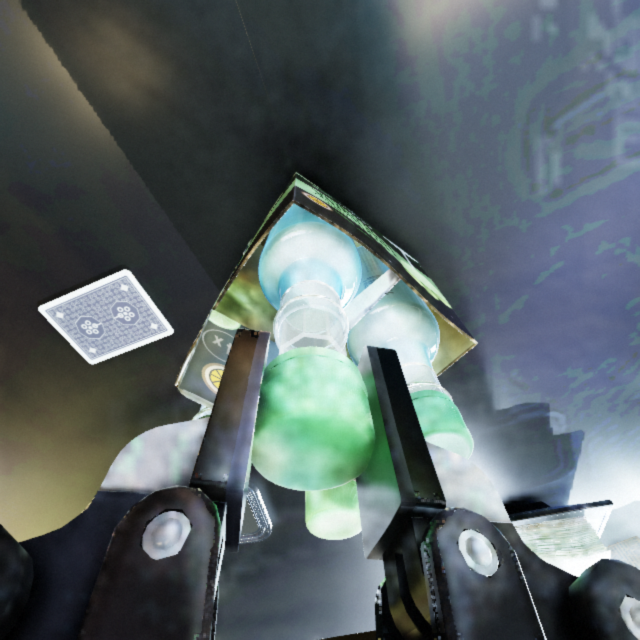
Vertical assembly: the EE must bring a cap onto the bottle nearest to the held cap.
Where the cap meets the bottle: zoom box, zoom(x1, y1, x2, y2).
zoom(180, 240, 430, 490)
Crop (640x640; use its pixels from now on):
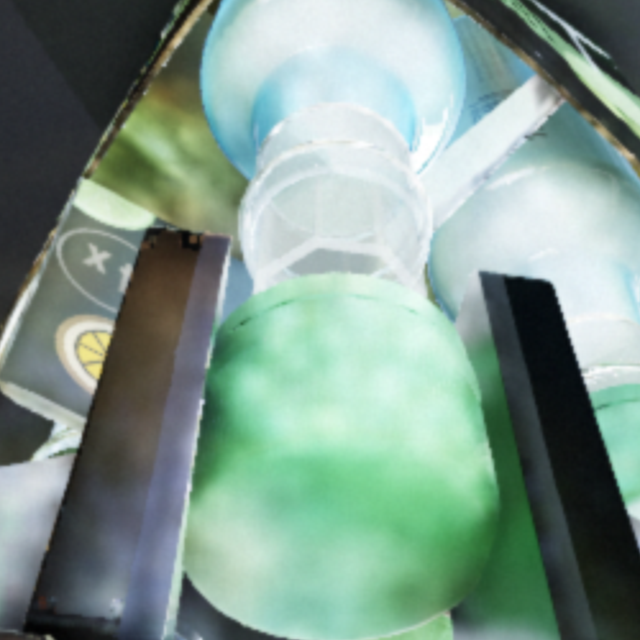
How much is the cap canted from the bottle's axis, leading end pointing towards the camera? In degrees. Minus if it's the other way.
0
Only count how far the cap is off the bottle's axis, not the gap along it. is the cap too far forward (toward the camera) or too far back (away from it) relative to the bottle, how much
too far forward, 4.3 mm
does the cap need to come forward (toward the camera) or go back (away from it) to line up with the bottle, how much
back, 4.3 mm
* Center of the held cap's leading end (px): [336, 380]
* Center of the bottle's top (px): [336, 312]
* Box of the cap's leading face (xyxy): [202, 271, 467, 473]
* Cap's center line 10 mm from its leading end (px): [337, 461]
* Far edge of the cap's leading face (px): [337, 474]
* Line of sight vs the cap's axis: 42 degrees
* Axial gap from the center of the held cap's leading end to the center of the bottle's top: 16.2 mm
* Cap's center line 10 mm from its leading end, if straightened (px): [337, 461]
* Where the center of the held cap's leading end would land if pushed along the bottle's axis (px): [335, 280]
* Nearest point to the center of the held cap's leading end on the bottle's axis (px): [337, 414]
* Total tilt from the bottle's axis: 0 degrees
